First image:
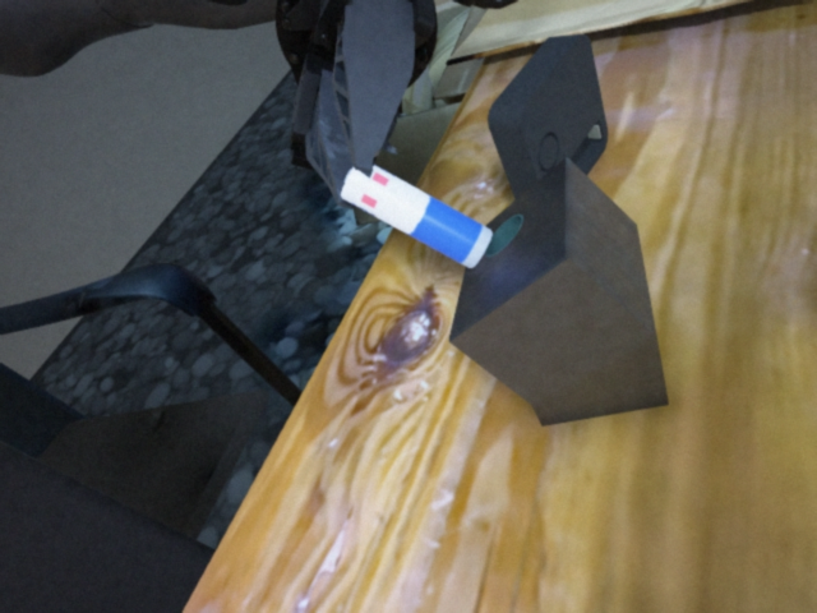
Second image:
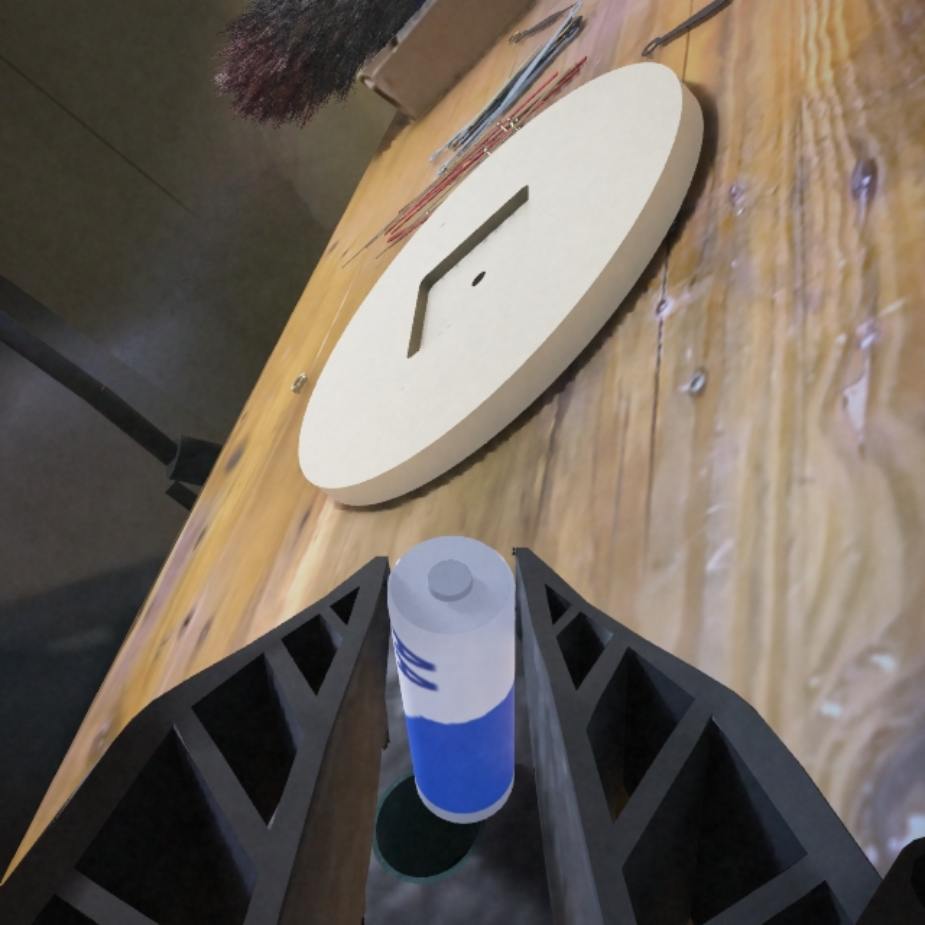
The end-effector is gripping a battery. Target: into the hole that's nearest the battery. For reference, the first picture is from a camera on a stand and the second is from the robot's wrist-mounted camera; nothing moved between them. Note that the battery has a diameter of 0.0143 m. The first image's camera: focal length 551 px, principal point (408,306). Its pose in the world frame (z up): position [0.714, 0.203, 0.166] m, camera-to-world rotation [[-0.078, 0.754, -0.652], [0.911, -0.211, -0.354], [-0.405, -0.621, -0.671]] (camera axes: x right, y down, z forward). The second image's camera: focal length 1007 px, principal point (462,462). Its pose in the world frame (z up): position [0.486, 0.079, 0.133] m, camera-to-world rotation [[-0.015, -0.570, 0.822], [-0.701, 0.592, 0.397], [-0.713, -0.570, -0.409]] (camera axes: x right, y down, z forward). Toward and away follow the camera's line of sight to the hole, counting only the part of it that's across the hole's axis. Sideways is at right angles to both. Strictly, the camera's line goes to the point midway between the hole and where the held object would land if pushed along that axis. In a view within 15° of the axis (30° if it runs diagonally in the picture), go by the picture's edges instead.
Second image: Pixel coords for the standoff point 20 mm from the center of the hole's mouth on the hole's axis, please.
(381,760)
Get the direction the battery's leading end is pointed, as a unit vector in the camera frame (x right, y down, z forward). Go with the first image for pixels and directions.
[0.88, 0.47, 0.09]
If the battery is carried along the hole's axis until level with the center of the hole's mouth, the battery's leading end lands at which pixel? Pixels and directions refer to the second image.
(469,784)
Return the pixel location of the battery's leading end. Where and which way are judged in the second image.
(464,778)
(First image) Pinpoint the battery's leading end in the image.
(482,250)
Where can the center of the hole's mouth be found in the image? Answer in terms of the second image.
(427,821)
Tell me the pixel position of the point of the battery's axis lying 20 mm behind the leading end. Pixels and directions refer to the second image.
(459,711)
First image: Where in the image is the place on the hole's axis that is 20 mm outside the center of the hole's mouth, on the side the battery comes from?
(458,196)
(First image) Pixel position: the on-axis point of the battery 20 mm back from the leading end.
(429,220)
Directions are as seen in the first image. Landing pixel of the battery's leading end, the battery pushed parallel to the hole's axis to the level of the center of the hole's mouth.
(487,254)
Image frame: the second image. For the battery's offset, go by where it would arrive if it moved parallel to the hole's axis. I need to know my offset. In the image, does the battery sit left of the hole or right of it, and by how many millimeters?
Right of it, 6 mm
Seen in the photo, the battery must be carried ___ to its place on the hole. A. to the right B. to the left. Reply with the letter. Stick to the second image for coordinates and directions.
B
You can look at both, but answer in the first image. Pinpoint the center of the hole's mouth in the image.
(503,235)
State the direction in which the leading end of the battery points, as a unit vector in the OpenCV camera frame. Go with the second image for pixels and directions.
[0.04, 0.67, 0.74]
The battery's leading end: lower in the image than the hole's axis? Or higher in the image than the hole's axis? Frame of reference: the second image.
higher
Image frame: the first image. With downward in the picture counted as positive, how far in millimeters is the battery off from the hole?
+8 mm
